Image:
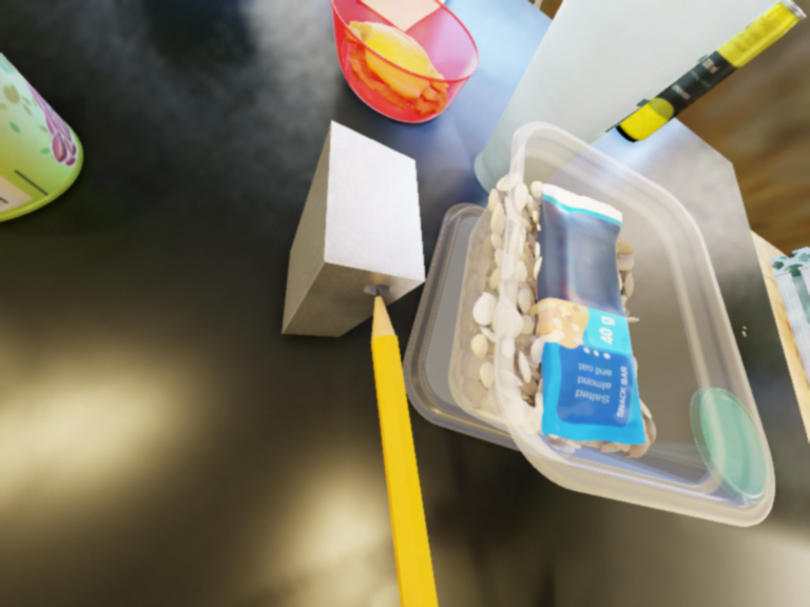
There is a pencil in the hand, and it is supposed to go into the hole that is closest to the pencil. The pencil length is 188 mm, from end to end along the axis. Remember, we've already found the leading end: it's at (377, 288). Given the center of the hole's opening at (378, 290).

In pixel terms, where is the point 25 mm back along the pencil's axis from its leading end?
(388, 370)
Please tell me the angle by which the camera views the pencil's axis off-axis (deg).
65
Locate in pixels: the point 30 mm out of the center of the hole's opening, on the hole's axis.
(380, 388)
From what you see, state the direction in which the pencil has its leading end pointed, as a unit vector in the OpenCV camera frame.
[-0.16, -0.92, 0.36]
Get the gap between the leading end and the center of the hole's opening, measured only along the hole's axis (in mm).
0.7
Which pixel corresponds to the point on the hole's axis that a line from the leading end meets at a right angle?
(378, 291)
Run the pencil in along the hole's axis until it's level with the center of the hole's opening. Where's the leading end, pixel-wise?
(377, 287)
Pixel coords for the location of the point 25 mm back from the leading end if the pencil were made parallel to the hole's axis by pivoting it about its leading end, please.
(379, 371)
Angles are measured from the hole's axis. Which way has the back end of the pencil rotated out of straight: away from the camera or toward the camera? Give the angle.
Toward the camera, 3°
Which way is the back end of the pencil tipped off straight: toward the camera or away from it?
The back end is tipped toward the camera.
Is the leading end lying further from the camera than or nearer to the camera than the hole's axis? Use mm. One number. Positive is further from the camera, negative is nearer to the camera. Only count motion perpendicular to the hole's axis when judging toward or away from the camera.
-2.5
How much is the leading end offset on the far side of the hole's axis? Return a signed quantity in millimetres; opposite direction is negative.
-2.5
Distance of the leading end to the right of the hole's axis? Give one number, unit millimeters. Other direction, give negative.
-0.3
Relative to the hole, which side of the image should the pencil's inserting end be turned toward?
Right
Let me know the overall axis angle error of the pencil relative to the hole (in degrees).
7
